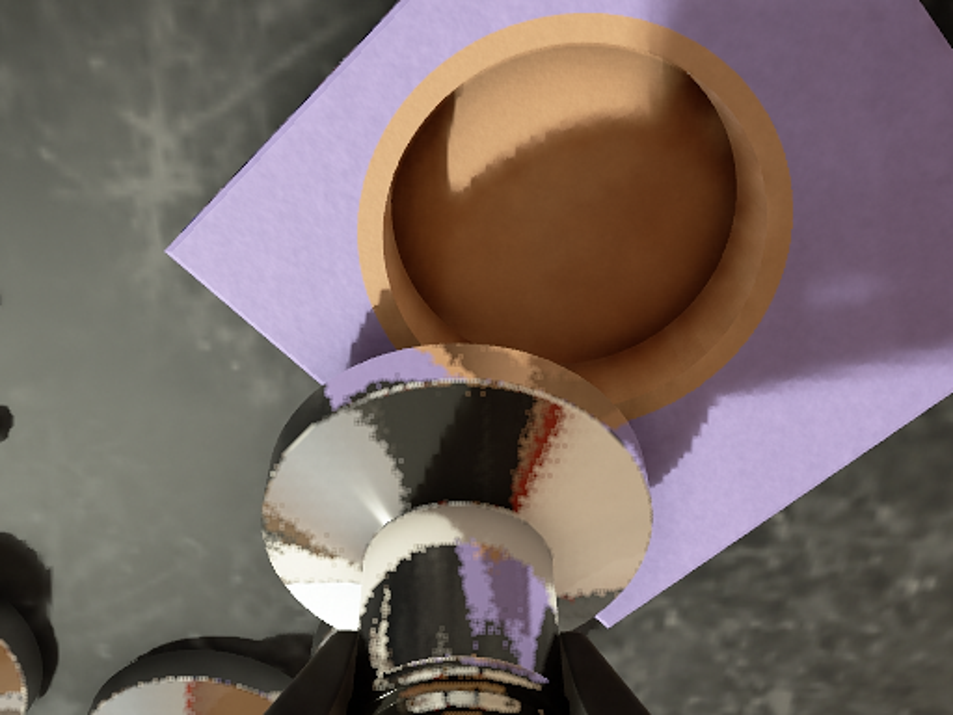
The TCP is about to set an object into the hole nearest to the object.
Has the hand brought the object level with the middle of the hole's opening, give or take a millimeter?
No
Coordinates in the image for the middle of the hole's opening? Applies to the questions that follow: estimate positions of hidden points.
[574, 244]
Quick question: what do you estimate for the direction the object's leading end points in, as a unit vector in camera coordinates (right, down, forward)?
[-0.02, -0.58, 0.82]
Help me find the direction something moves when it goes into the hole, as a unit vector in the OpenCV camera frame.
[-0.01, -0.45, 0.89]
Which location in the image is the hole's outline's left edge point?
[385, 265]
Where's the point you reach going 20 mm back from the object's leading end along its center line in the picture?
[457, 603]
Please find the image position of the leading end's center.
[457, 497]
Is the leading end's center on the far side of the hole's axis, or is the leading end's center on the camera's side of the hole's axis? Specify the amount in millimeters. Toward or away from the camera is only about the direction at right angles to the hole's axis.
32.3 mm to the far side
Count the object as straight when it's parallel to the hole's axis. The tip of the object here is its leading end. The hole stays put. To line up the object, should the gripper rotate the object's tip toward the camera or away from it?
Rotate the tip 9° away from the camera.
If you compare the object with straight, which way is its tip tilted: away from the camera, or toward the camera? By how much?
Toward the camera, 9 degrees
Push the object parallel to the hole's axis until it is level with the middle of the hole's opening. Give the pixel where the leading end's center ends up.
[458, 441]
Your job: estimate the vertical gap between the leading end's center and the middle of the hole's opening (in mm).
15.9
